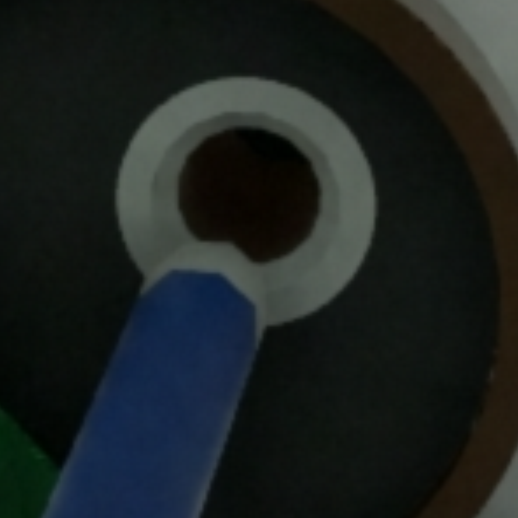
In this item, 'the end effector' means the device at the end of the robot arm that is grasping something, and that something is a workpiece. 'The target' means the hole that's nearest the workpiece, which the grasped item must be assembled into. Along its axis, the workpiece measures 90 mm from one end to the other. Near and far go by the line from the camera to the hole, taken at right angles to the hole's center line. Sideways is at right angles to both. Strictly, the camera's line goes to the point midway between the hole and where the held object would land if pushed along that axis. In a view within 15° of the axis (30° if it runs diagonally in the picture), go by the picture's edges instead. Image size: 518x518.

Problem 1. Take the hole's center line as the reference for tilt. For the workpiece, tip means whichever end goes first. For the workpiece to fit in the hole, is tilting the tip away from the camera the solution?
Yes
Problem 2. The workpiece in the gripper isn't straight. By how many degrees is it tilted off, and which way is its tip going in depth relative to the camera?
11°, tip toward the camera
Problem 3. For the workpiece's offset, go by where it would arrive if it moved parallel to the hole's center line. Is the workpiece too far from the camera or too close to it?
Too far from the camera, by 7.3 mm.
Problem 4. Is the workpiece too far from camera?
Yes
